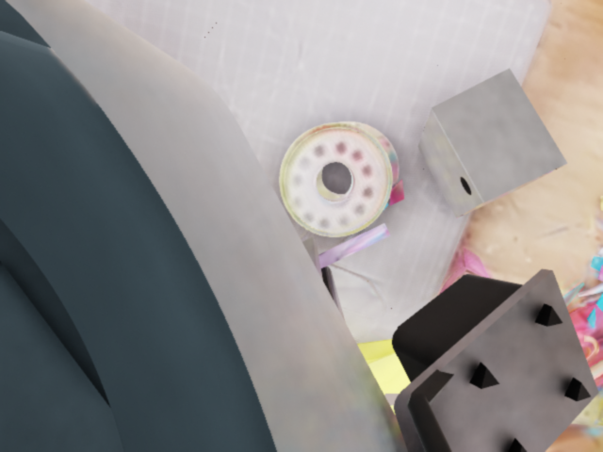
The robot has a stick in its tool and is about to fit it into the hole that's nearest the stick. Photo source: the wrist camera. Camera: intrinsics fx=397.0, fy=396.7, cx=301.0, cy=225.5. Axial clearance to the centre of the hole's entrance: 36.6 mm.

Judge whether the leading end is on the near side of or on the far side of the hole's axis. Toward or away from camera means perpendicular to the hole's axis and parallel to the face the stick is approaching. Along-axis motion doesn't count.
Near side
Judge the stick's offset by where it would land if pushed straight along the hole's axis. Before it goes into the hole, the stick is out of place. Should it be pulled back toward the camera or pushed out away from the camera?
Pushed out
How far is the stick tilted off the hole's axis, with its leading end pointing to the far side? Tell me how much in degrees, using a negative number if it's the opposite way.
-1
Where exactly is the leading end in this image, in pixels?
(387, 229)
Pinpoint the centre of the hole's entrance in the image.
(465, 185)
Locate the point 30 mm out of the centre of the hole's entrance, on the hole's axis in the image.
(399, 217)
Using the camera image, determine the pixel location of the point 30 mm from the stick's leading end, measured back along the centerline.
(322, 260)
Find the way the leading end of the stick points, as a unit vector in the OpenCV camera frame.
[0.89, -0.44, -0.14]
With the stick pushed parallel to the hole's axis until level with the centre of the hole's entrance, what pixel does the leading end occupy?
(471, 189)
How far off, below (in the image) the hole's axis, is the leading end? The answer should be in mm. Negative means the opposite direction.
2.3
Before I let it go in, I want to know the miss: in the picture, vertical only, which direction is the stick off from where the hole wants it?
Down
